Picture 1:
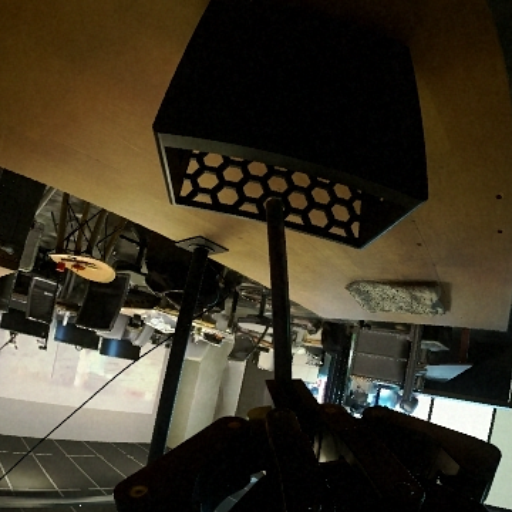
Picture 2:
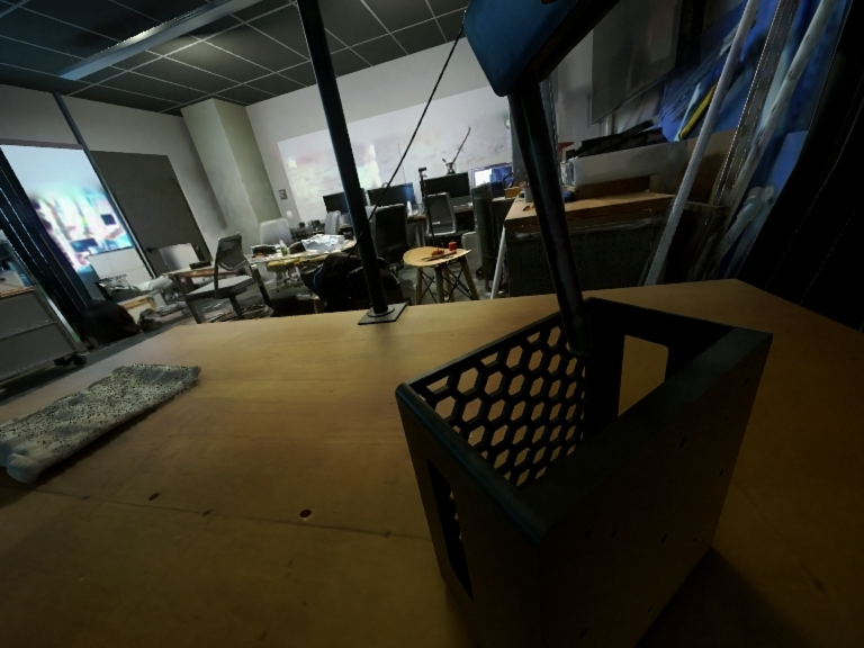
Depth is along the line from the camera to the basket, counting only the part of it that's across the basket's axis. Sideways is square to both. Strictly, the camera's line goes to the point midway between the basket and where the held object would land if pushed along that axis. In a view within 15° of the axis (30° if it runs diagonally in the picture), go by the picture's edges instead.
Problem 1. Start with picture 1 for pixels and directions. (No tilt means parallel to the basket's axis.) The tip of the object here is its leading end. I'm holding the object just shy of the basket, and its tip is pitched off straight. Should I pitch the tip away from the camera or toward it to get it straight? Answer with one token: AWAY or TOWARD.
AWAY
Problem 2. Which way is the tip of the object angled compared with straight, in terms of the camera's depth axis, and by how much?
Toward the camera, 4.2°
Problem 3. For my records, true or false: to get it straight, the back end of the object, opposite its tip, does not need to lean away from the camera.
True
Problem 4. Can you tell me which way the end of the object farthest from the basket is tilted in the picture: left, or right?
Right
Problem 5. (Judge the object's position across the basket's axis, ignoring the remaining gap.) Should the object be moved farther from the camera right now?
Yes
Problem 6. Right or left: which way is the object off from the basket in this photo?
It's off to the left.
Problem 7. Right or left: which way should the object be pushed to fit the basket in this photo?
It should be pushed to the right.
